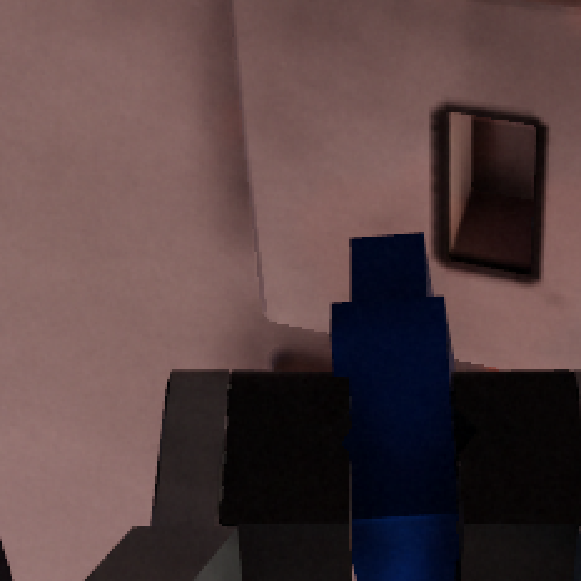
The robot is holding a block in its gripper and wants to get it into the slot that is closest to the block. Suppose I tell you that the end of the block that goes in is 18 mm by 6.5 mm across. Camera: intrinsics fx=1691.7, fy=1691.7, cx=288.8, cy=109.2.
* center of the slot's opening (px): (489, 196)
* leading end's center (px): (399, 304)
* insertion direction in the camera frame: [0.30, -0.64, 0.71]
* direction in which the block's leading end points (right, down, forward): [0.02, -0.66, 0.75]
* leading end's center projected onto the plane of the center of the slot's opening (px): (448, 165)
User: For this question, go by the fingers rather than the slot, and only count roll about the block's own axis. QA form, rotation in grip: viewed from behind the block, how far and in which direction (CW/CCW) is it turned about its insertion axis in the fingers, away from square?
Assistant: 7.4° CCW
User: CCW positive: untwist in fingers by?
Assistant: -7.4°
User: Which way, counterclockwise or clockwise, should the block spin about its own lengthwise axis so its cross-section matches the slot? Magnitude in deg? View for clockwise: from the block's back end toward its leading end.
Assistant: 5.6 degrees clockwise
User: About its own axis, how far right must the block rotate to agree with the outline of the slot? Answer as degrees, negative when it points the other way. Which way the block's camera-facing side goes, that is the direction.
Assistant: 5.6
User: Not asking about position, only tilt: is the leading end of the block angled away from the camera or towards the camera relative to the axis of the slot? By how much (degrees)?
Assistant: 3.8 degrees away
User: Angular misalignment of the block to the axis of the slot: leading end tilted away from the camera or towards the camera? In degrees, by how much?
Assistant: 3.8 degrees away
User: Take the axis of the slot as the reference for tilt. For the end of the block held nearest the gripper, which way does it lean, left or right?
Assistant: right
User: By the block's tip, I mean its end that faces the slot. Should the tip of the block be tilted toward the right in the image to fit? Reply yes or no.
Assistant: yes
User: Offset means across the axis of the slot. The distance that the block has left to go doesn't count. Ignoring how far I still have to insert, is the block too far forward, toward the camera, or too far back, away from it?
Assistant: It's too far forward.
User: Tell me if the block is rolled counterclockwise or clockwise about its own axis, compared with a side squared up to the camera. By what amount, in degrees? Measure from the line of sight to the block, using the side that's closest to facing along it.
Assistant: 5.6 degrees counterclockwise
